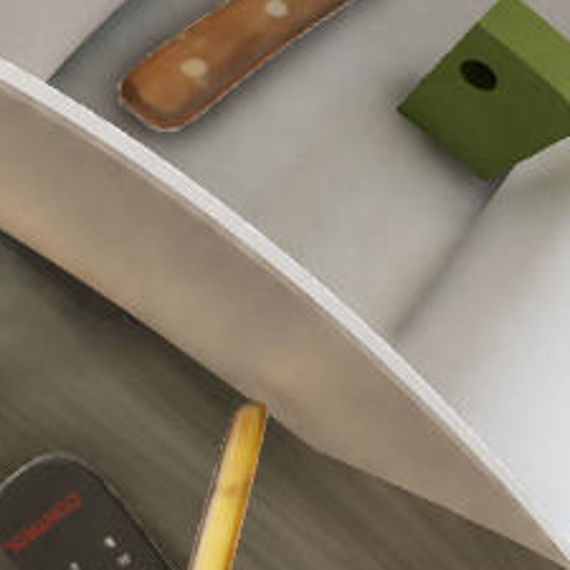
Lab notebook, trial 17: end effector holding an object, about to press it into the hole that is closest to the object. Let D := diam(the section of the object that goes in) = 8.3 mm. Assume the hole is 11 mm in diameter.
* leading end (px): (253, 402)
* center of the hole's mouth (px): (478, 75)
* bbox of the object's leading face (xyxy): [237, 397, 269, 407]
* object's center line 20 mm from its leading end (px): (230, 489)
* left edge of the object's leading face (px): (237, 398)
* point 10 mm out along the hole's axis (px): (462, 94)
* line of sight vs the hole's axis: 47°
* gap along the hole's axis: 112.7 mm
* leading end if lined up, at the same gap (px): (239, 393)
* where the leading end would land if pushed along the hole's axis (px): (490, 83)
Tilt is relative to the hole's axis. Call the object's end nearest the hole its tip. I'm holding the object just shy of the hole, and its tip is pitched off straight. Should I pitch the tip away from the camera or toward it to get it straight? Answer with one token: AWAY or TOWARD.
TOWARD
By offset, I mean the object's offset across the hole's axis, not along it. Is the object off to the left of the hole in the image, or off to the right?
It's off to the right.
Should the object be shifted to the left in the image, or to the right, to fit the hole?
It should be shifted to the left.
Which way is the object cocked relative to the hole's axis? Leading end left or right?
left
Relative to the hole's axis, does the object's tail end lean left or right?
right
